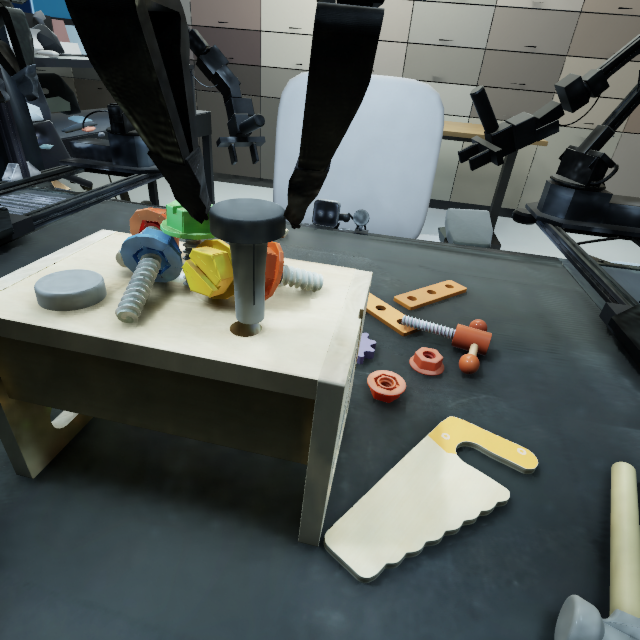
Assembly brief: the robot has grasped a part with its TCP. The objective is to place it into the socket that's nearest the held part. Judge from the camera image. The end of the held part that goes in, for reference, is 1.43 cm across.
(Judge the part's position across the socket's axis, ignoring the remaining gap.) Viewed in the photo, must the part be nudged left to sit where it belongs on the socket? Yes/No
Yes

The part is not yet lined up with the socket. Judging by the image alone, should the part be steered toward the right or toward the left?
Toward the left

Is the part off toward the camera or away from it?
toward
